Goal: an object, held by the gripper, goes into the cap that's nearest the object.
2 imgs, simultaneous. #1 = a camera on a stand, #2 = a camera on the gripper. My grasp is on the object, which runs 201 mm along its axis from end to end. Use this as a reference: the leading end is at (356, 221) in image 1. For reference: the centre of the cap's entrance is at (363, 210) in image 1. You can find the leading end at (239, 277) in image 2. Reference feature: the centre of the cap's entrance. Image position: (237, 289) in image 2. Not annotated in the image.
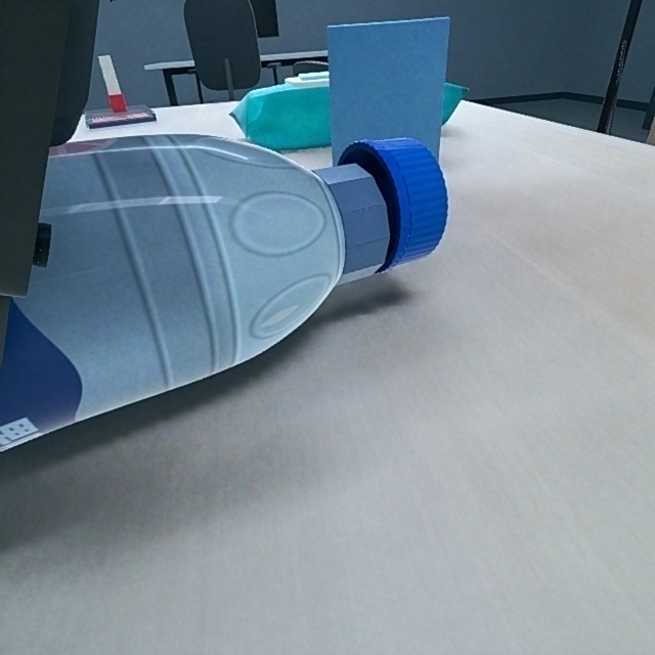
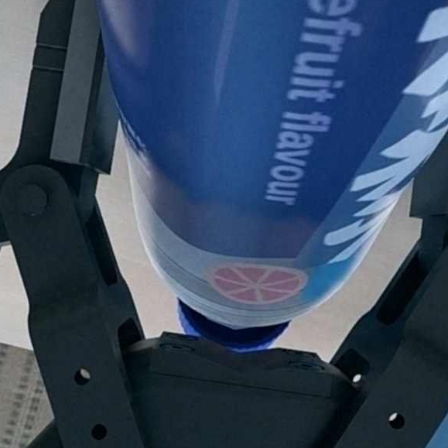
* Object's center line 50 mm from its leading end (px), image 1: (203, 256)
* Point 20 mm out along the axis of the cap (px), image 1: (306, 222)
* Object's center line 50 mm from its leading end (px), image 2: (253, 209)
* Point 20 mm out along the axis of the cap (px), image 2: (246, 266)
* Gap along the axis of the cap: 0.003 m
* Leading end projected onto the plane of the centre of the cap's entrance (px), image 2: (238, 280)
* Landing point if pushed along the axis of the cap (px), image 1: (363, 220)
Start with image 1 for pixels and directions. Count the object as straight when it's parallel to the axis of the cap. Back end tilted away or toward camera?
toward
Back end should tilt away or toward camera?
away
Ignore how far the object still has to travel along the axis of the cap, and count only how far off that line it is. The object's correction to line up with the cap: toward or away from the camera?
Toward
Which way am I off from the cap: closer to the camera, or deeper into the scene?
Deeper into the scene.
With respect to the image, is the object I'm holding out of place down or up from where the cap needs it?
down
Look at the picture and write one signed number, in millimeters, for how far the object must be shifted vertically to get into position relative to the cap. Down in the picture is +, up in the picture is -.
-3 mm
